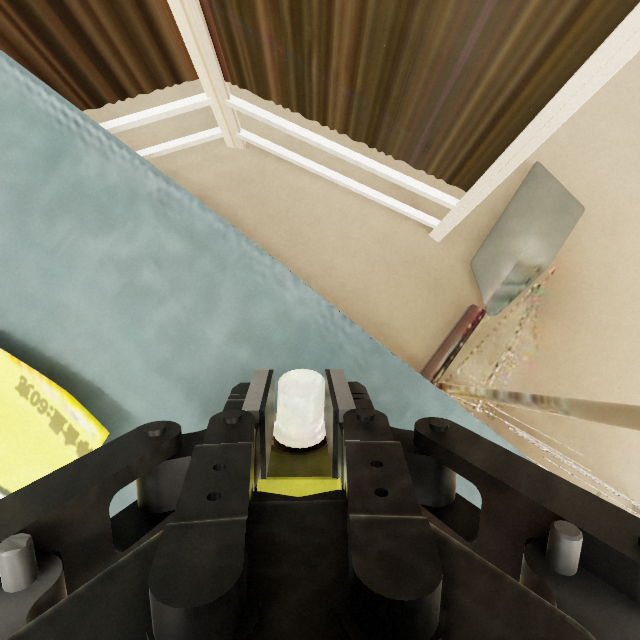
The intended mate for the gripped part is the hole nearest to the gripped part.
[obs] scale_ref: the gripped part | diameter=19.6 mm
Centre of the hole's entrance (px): (300, 439)
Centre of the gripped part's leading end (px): (299, 432)
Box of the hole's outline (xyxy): [272, 427, 328, 453]
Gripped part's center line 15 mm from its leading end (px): (299, 397)
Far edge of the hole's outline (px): (299, 427)
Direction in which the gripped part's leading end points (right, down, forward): [-0.02, 0.94, 0.35]
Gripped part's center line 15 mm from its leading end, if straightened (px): (296, 394)
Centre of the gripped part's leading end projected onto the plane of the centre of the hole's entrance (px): (300, 443)
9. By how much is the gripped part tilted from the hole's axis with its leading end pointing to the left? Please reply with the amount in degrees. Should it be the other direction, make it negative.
4
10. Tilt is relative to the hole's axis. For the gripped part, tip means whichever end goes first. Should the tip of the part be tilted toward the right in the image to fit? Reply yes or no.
yes
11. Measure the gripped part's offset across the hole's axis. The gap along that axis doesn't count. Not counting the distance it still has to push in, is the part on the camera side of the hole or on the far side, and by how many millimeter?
On the camera side, 3.1 mm.
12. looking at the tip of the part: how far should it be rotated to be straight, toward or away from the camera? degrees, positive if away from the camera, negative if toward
-11°
